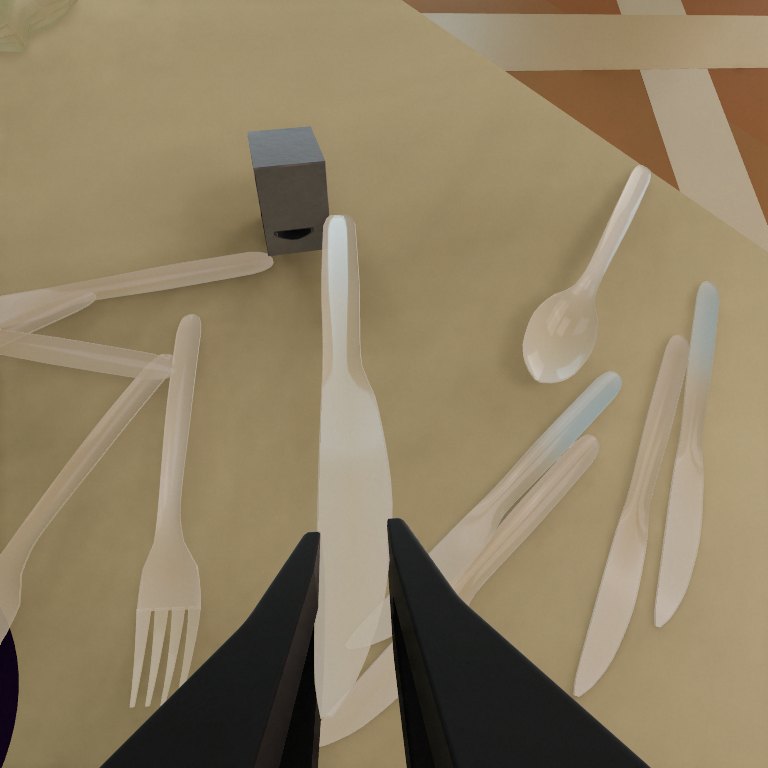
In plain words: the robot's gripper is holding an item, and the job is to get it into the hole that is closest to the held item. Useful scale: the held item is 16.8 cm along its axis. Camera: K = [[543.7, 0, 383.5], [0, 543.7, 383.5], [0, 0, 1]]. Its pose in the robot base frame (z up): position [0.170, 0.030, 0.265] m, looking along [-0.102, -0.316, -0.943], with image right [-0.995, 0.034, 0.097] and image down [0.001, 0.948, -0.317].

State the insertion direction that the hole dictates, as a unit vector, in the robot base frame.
[0.17, -0.87, -0.47]
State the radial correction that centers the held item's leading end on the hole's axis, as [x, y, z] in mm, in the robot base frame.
[16.8, 6.1, -5.3]
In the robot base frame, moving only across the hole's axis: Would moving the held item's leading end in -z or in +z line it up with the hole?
-z
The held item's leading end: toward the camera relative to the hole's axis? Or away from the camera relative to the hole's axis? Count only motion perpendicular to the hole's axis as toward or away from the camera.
toward
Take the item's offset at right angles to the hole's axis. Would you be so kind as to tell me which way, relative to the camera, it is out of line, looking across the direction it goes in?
Toward the camera
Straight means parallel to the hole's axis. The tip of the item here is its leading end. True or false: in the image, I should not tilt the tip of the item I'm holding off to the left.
False
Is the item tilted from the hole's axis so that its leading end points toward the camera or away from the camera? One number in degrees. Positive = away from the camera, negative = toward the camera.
2
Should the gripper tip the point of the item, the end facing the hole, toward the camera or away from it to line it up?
Toward the camera
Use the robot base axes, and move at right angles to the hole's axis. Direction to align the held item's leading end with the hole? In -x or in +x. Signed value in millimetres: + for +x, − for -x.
16.8
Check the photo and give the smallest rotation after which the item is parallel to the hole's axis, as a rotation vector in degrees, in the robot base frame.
[1, -4, 8]
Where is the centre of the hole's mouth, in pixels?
(294,234)
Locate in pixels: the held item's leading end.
(339,215)
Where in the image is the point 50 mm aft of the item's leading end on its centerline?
(342,290)
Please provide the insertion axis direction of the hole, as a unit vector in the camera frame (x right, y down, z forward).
[-0.24, -0.67, 0.70]
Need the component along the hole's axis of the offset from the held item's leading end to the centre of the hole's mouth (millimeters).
1.1 mm
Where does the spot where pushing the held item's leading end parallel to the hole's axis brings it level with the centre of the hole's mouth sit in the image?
(338,213)
